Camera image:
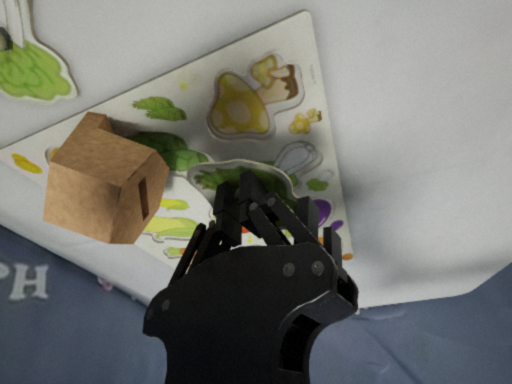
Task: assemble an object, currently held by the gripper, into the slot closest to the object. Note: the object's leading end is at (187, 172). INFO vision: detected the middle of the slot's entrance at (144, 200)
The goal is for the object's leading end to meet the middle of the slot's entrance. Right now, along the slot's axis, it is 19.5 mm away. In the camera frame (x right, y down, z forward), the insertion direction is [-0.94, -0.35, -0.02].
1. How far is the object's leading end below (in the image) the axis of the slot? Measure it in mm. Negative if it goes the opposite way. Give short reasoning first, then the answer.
Leading end at (187, 172), slot at (144, 200)
Gap along the axis ≈ 19.5 mm
Pushed straight in, it lands at (157, 161)
Its miss has a component of 40.9 px up in the image
Scale that way ≈ 1.65 px/mm
Offset = 40.9 / 1.65 = 24.8 mm
Answer: -24.8
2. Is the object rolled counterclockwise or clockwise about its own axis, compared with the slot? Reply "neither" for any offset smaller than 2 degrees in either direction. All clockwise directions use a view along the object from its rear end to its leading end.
clockwise
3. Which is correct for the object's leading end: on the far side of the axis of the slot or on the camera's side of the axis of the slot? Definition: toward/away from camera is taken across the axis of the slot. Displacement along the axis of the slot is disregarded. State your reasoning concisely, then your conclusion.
Leading end at (187, 172), slot at (144, 200)
Gap along the axis ≈ 19.5 mm
Pushed straight in, it lands at (157, 161)
Its miss has a component of 3.1 px towards the camera
Scale that way ≈ 0.66 px/mm
Offset = 3.1 / 0.66 = 4.7 mm
Answer: camera's side
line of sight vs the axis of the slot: 69 degrees
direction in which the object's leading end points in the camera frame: [-0.93, -0.37, 0.02]
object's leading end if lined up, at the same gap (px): (174, 211)
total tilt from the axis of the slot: 3 degrees
